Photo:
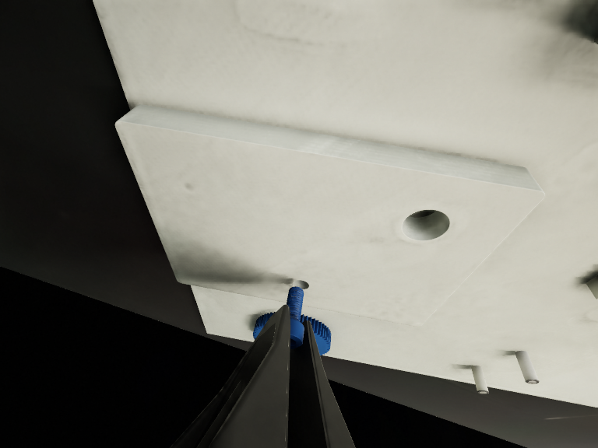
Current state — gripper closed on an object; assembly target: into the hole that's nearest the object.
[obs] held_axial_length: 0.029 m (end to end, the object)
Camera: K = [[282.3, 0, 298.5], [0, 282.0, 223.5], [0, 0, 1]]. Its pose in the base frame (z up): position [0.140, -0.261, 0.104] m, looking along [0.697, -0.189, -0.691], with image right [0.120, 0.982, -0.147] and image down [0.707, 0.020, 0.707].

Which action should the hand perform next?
Tilt the object's tail end 8° to the far side, pivoting on its leading end. Move the object 2 mm right and 3 mm to the far side. Then slide it straight in.
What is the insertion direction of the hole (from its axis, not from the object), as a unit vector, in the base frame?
[0.00, 0.00, -1.00]
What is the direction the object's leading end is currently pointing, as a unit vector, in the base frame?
[0.13, -0.04, -0.99]
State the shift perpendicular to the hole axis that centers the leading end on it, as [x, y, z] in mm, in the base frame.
[3.3, 1.1, 0.0]
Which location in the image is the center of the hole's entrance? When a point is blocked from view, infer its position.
(300, 285)
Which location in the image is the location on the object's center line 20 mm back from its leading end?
(291, 325)
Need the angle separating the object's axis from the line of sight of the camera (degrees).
52°
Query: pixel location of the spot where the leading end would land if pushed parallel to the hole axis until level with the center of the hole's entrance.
(298, 281)
